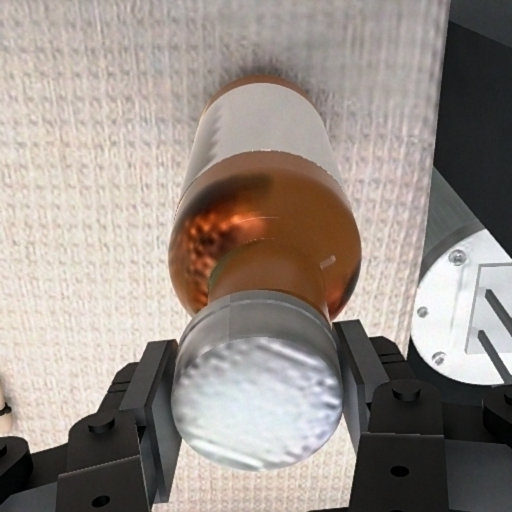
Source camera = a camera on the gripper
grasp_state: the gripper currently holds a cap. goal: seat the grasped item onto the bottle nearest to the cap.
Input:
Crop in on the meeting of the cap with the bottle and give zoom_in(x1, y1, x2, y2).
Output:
zoom_in(130, 180, 380, 430)
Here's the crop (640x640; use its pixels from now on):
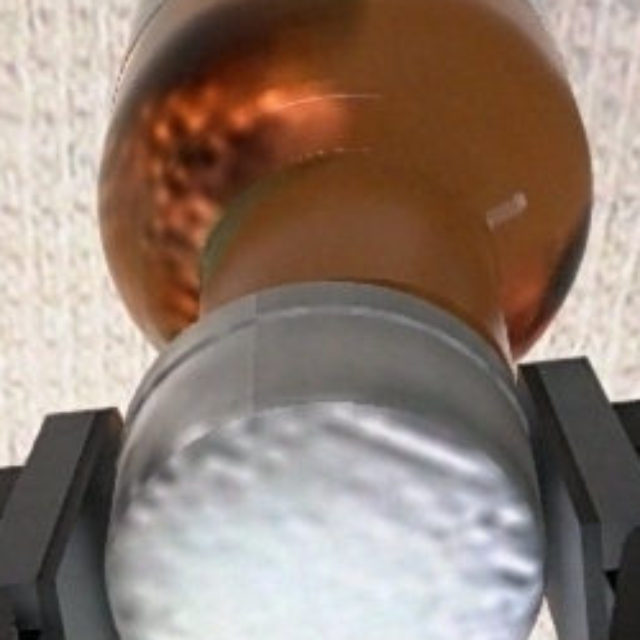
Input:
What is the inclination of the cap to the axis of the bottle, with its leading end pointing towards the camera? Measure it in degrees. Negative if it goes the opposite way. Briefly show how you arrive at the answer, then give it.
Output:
If it were straight, the cap would be seen about 38° from end-on
It's seen about 35° from end-on
Its tail end leans 38 - 35 = 3° closer to the camera, so its leading end points farther from the camera
Answer: -3
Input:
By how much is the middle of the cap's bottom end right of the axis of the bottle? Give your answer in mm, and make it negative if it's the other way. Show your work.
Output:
Leading end at (326, 459), bottle at (353, 419)
Gap along the axis ≈ 6.1 mm
Pushed straight on, it lands at (324, 422)
Its miss has a component of 29.7 px left
Scale that way ≈ 9.73 px/mm
Offset = 29.7 / 9.73 = 3.1 mm
Answer: -3.1
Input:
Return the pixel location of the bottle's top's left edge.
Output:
(186, 431)
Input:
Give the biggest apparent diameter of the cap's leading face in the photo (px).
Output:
411 px
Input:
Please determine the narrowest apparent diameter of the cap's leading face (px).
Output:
338 px
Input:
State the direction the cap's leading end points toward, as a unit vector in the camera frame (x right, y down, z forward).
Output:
[-0.03, -0.43, 0.90]
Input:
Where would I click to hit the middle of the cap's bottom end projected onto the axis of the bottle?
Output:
(356, 456)
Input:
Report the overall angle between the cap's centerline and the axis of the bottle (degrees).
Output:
3 deg
